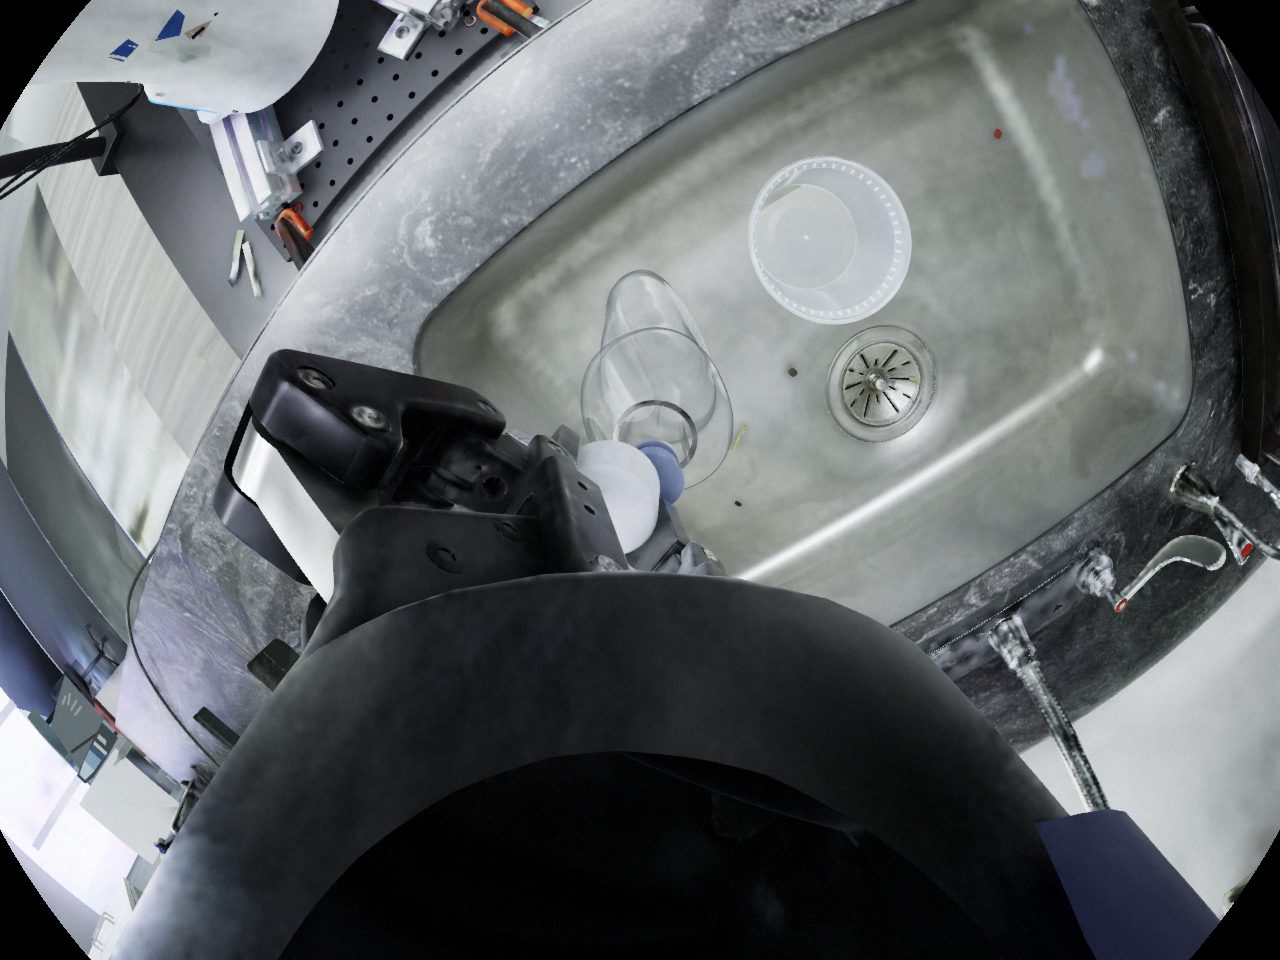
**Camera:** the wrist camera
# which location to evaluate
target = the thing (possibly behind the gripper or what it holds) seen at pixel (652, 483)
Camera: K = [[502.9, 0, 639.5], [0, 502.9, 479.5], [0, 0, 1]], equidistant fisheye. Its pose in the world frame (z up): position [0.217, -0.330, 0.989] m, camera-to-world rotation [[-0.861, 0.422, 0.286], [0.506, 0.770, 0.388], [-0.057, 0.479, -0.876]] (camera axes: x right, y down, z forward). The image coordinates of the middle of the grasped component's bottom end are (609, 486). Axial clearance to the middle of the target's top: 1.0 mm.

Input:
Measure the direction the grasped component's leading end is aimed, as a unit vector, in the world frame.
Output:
[0.01, 0.02, -1.00]
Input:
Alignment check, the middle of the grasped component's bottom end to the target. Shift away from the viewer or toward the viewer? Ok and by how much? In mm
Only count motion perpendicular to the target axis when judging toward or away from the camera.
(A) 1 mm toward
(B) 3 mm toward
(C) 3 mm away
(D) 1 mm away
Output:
B
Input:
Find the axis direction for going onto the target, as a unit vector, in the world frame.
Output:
[0.00, 0.00, -1.00]
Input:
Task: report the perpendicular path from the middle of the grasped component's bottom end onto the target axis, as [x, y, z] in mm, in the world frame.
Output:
[-12.1, 6.0, 0.0]
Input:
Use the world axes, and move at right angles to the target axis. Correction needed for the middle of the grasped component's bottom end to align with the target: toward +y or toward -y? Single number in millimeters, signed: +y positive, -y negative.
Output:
+6
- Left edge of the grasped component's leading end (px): (560, 478)
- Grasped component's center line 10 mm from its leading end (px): (606, 501)
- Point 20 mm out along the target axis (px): (649, 517)
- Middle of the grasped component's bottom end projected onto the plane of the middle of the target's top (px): (610, 484)
